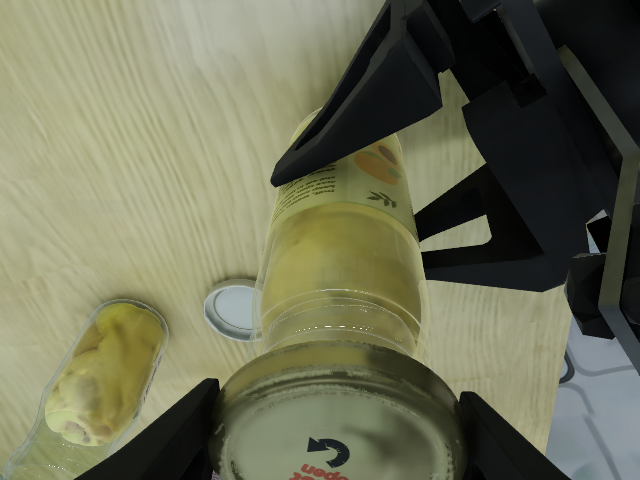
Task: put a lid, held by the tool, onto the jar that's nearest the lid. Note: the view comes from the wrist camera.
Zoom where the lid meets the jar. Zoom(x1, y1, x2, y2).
zoom(210, 100, 590, 480)
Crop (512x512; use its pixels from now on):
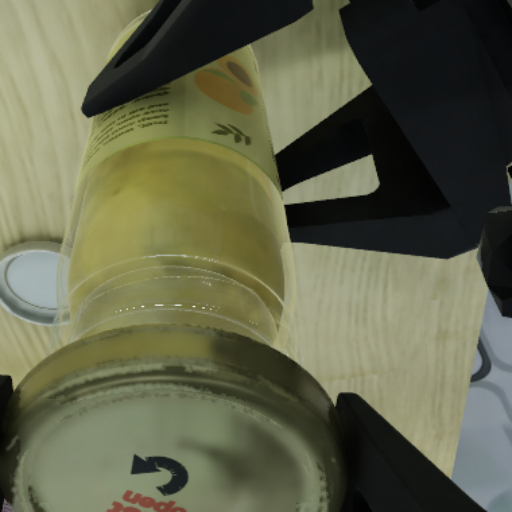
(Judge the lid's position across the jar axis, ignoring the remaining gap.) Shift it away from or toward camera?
Away
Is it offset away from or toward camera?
Toward
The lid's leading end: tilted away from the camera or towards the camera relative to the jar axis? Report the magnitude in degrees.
Away, 7°
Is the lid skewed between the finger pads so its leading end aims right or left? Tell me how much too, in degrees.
0°
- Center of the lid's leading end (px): [170, 447]
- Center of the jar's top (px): [172, 389]
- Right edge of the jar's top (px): [300, 394]
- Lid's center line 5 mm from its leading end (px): [170, 474]
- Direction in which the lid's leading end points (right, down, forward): [0.05, -0.50, 0.86]
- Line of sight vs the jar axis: 55°
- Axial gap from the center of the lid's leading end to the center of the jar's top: 18 mm
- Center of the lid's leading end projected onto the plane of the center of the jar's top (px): [173, 357]
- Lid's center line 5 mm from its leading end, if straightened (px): [169, 476]
